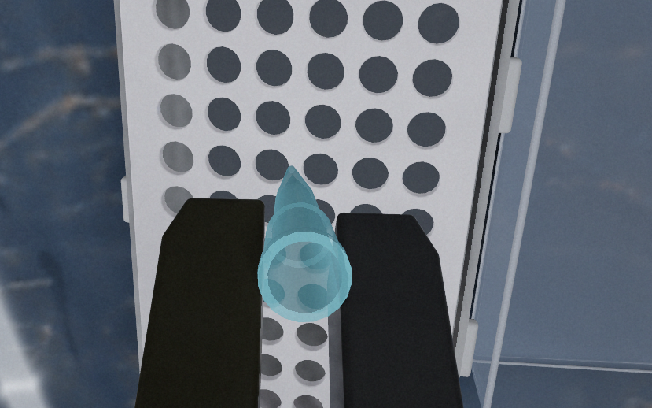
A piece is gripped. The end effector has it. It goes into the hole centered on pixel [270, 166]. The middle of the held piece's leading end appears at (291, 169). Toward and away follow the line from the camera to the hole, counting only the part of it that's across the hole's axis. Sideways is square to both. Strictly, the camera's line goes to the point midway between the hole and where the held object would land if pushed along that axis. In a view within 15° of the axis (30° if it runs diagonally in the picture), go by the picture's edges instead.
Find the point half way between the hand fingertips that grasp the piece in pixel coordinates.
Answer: (300, 229)
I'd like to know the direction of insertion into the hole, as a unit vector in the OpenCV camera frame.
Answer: [0.16, -0.35, 0.92]
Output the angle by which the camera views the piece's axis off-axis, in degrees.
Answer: 9
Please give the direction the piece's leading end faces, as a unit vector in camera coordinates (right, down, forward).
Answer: [-0.02, -0.16, 0.99]
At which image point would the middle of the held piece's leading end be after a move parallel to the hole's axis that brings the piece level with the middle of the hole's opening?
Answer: (293, 164)
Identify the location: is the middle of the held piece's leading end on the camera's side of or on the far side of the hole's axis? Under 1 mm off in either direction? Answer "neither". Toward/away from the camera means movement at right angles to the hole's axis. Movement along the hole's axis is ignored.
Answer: camera's side
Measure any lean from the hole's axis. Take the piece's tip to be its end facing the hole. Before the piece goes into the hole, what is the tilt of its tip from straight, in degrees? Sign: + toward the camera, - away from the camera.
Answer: -15°
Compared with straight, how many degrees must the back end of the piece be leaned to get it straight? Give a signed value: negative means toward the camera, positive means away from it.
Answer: +15°
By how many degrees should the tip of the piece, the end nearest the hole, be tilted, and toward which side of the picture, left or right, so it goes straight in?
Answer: 4° to the right
